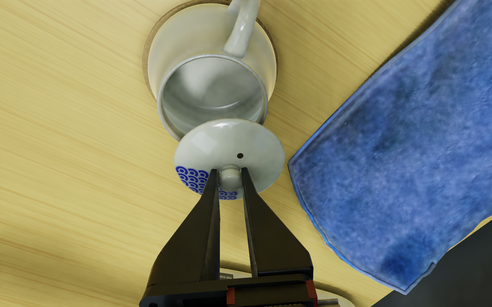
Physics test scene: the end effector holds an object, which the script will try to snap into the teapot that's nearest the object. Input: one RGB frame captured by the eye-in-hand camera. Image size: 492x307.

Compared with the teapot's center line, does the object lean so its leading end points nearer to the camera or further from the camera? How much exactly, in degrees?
6° nearer

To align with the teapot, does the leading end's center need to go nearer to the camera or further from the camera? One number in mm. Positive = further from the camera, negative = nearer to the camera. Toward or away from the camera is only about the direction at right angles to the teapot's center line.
-27
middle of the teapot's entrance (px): [213, 107]
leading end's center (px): [229, 150]
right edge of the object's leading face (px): [272, 149]
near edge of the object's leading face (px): [228, 115]
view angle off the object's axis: 41°
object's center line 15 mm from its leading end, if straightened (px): [230, 165]
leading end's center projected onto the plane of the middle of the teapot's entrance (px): [229, 147]
